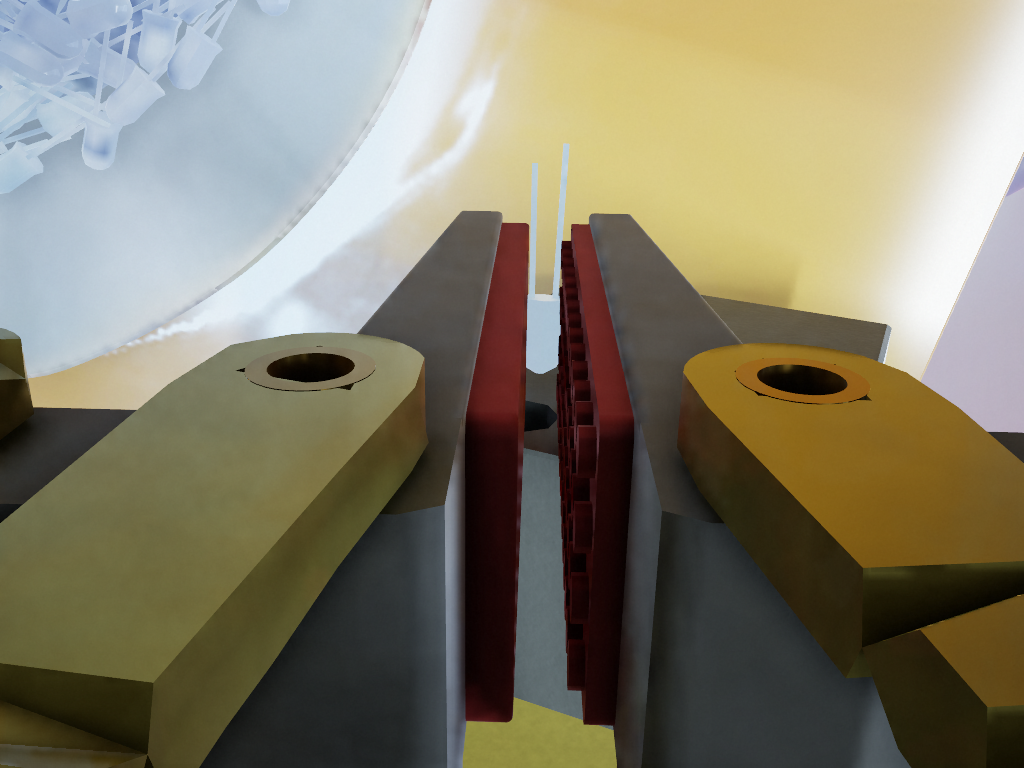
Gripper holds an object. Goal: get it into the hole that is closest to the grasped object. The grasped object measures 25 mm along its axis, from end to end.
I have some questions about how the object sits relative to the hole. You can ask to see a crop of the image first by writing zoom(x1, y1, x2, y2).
zoom(280, 170, 760, 650)
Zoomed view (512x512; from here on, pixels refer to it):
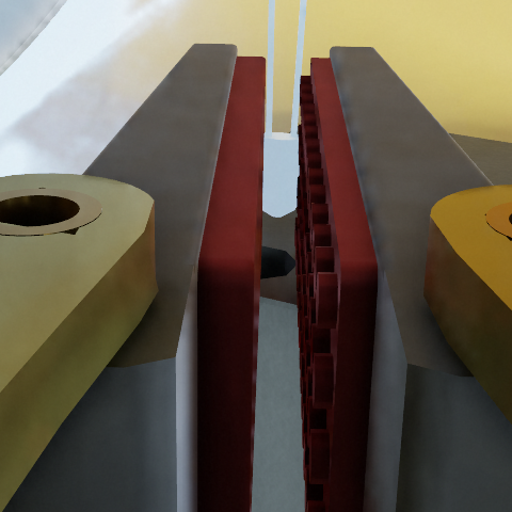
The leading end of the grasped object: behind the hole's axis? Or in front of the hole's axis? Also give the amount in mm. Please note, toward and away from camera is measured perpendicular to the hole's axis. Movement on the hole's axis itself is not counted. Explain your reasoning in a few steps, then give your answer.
Leading end at (276, 216), hole at (257, 261)
Gap along the axis ≈ 8.4 mm
Pushed straight in, it lands at (273, 287)
Its miss has a component of 24.8 px toward the viewer
Scale that way ≈ 3.89 px/mm
Offset = 24.8 / 3.89 = 6.4 mm
Final answer: In front, 6.4 mm
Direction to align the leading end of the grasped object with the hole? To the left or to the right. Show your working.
Leading end at (276, 216), hole at (257, 261)
Gap along the axis ≈ 8.4 mm
Pushed straight in, it lands at (273, 287)
Its miss has a component of 17.3 px to the right
Scale that way ≈ 8.93 px/mm
Offset = 17.3 / 8.93 = 1.9 mm
Final answer: Left
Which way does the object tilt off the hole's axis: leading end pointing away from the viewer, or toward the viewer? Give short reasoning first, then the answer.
If it were straight, the object would be seen about 67° from end-on
It's seen about 78° from end-on
Its rear end leans 78 - 67 = 11° away from the viewer, so its leading end points toward the viewer
Final answer: Toward
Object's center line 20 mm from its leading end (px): (287, 23)
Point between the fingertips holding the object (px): (280, 160)
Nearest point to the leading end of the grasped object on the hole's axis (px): (259, 193)
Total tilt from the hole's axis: 11°
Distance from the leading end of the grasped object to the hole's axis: 6.7 mm
